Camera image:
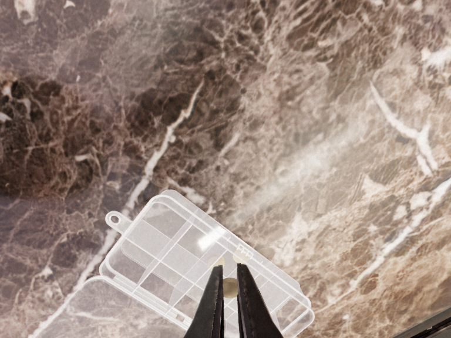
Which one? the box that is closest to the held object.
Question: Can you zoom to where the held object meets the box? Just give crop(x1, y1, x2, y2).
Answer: crop(160, 190, 290, 320)
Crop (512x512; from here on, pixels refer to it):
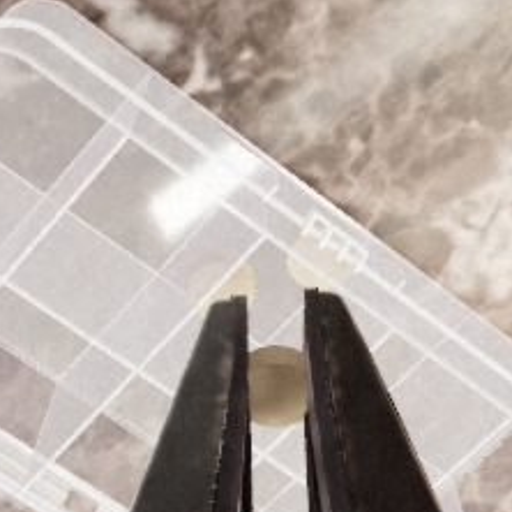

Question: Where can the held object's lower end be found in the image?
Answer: (275, 366)

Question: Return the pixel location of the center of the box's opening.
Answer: (264, 349)

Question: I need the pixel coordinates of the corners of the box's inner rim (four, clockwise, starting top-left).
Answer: (267, 237), (391, 328), (262, 452), (140, 370)

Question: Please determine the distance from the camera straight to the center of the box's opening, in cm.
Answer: 11.5 cm

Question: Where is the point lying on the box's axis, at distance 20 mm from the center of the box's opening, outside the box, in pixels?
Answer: (266, 496)

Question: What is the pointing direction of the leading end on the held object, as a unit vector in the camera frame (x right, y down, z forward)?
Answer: [0.00, -0.29, 0.96]

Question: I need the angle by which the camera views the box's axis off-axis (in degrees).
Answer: 46 degrees

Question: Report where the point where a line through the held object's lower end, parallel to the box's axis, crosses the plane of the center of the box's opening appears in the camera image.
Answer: (274, 349)

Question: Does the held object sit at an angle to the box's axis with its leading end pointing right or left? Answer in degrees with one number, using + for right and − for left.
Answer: 0

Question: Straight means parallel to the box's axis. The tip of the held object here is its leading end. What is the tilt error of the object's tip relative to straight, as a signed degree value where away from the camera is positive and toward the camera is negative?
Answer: -5°

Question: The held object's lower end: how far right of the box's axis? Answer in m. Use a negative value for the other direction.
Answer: 0.002

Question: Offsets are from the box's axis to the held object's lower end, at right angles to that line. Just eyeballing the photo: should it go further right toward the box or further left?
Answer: It should go further left.

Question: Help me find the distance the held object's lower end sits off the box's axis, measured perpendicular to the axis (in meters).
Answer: 0.002 m
